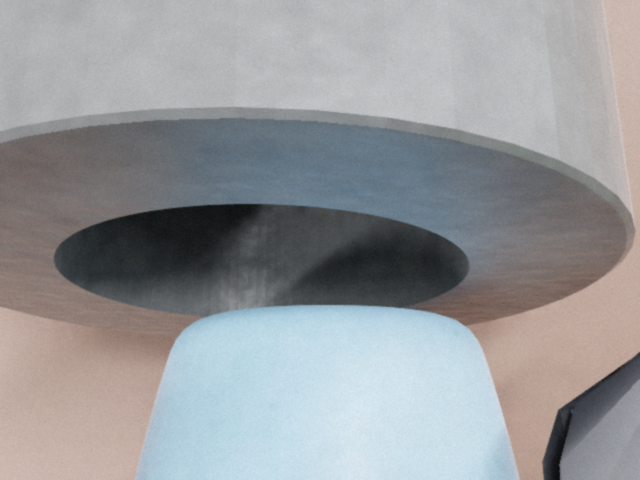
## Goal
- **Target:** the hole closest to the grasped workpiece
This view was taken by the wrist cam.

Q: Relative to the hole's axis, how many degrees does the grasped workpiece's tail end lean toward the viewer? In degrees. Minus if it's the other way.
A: -5
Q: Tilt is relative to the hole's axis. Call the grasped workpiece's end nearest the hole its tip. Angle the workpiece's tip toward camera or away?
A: away
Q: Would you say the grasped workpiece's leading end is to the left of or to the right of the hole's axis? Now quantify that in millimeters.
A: 10.8 mm right
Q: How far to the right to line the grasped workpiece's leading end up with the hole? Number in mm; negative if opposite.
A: -10.8
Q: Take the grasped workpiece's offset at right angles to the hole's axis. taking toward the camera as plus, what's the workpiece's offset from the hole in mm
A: -13.4 mm
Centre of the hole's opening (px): [265, 276]
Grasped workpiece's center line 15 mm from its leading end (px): [326, 405]
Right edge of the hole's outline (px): [464, 277]
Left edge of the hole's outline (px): [62, 275]
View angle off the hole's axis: 74°
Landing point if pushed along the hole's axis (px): [326, 296]
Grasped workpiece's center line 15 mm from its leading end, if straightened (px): [327, 405]
